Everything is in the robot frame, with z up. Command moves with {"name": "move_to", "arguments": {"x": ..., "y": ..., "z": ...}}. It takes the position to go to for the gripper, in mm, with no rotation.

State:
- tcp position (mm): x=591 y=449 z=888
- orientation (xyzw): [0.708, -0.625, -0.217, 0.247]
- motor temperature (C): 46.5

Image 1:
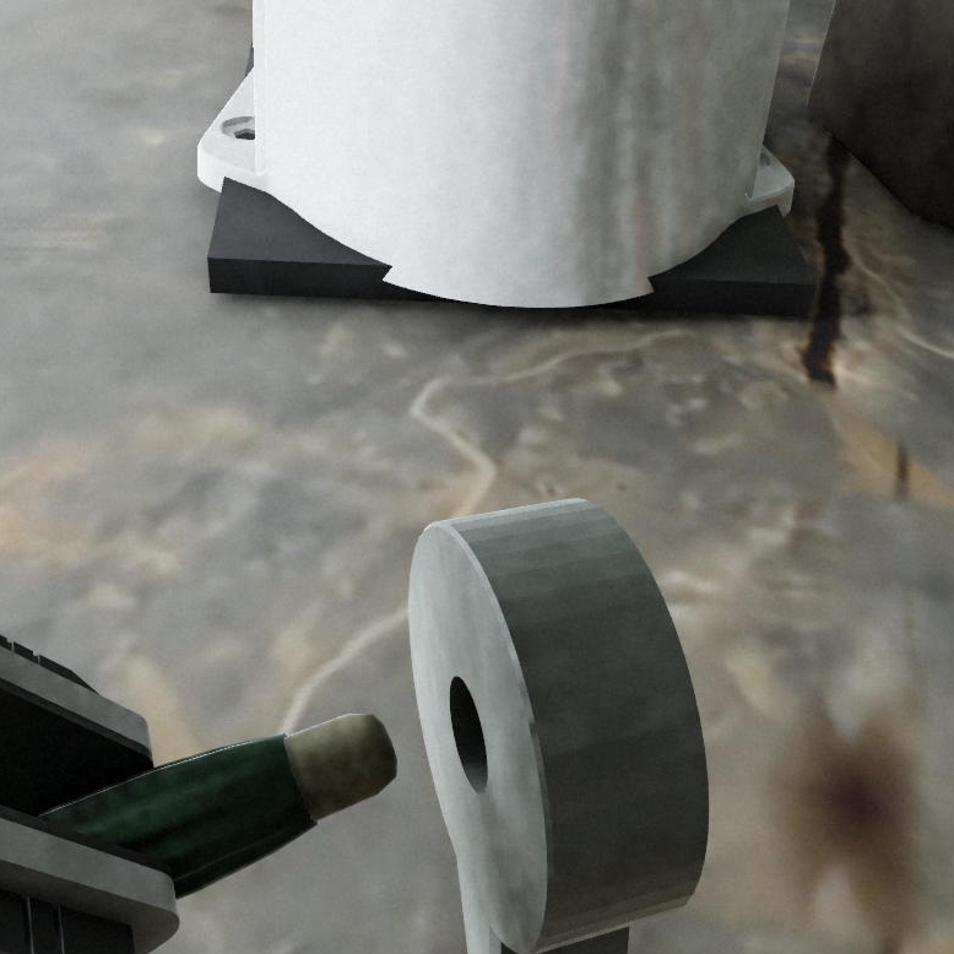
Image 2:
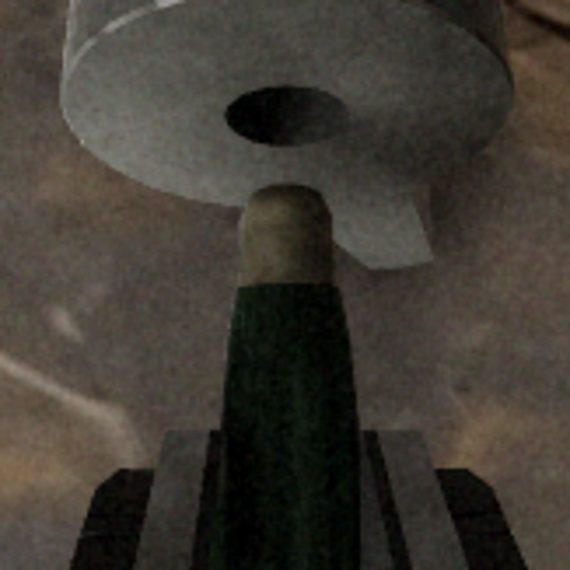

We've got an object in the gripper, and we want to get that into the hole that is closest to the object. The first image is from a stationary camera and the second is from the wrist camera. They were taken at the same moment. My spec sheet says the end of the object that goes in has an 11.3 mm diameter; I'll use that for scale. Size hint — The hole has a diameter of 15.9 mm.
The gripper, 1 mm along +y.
{"name": "move_to", "arguments": {"x": 591, "y": 450, "z": 888}}
